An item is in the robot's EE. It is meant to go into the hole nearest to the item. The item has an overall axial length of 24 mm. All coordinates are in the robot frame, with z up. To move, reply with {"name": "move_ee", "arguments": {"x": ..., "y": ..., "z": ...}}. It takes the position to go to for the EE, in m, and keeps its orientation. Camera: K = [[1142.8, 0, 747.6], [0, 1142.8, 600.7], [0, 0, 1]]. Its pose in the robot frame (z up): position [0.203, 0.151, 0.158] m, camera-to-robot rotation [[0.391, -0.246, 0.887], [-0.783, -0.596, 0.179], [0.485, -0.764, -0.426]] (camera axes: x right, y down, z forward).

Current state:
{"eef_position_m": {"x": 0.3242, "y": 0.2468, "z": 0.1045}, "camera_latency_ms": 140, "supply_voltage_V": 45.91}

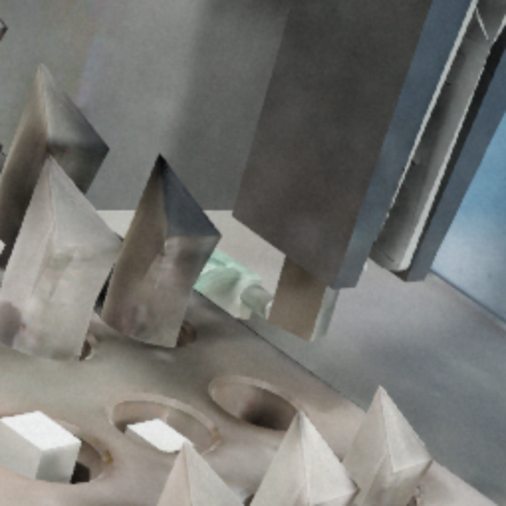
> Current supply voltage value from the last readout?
45.91 V
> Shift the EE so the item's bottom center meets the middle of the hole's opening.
{"name": "move_ee", "arguments": {"x": 0.3223, "y": 0.2471, "z": 0.0925}}
